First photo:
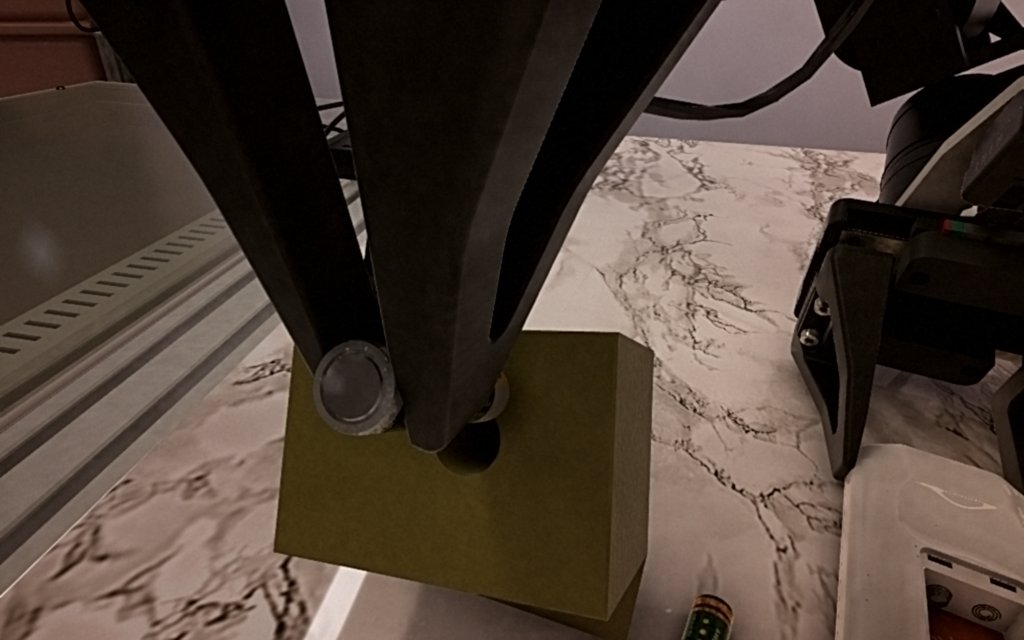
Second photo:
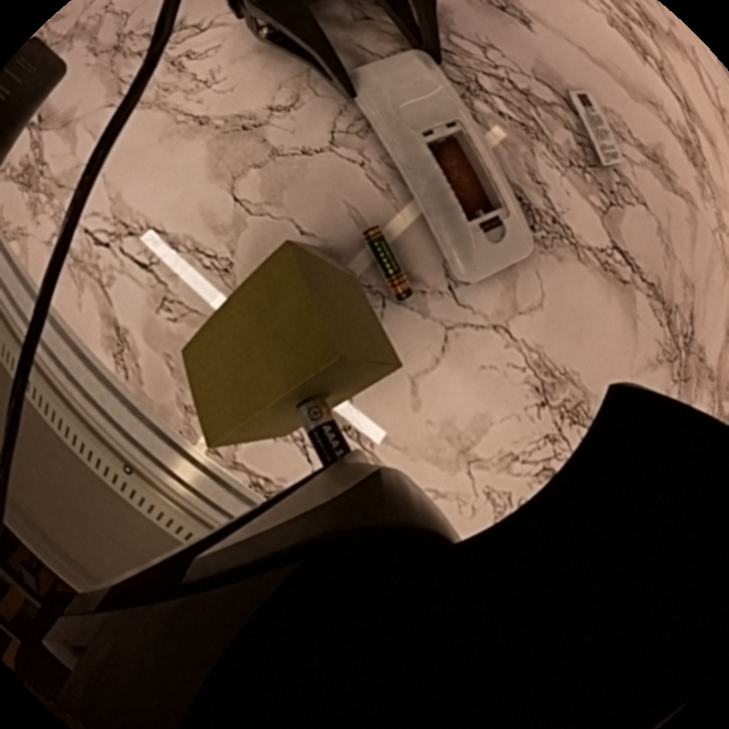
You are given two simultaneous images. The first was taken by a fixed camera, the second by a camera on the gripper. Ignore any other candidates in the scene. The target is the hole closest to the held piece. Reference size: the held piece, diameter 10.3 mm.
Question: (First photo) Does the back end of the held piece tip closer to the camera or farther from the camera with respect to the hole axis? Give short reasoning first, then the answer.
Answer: Leading end at [483, 391]
30 mm back along its center line: [404, 388]
If it were straight, that would be at [387, 389]
The difference has a component of 17.0 px closer to the camera
At about 6.84 px/mm, that's 17.0 / 6.84 = 2.5 mm
Its back end leans asin(2.5 / 30) = 5° that way, so its leading end points farther from the camera
So: Closer
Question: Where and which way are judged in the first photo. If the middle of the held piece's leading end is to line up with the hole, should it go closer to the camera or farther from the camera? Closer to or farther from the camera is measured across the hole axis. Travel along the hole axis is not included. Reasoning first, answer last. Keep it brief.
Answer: The first photo: leading end at [483, 391], hole at [465, 438]
The second photo: leading end at [308, 402], hole at [313, 400]
Let g be the gap along the axis, d the offset away from the first photo's camera, and s the offset downward in the first photo
s ≈ -7.9 mm
In the first photo it looks -4.1 mm out along the axis: 0.44 g + 0.9 d + 0.08 s = -4.1
In the second photo it looks 0.1 mm out along the axis: 0.97 g + 0.16 d + 0.18 s = 0.1
Solving: g = 2.4 mm, d = -5.0 mm
So: Farther
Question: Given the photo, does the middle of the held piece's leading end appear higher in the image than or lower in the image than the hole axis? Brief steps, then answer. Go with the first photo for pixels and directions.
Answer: Leading end at [483, 391], hole at [465, 438]
Gap along the axis ≈ 2.4 mm
Pushed straight in, it lands at [488, 391]
Its miss has a component of 44.9 px up in the image
Scale that way ≈ 5.66 px/mm
Offset = 44.9 / 5.66 = 7.9 mm
So: Higher
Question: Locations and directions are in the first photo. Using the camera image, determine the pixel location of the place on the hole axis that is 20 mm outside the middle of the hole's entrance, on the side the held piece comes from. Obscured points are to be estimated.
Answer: [407, 447]
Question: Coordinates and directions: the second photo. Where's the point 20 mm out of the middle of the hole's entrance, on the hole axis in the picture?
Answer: [336, 453]
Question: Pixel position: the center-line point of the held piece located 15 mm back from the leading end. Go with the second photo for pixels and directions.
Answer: [330, 444]
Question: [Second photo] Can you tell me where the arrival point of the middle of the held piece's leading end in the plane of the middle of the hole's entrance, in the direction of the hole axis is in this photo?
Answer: [306, 396]
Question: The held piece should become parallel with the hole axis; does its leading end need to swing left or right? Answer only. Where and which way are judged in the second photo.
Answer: Right
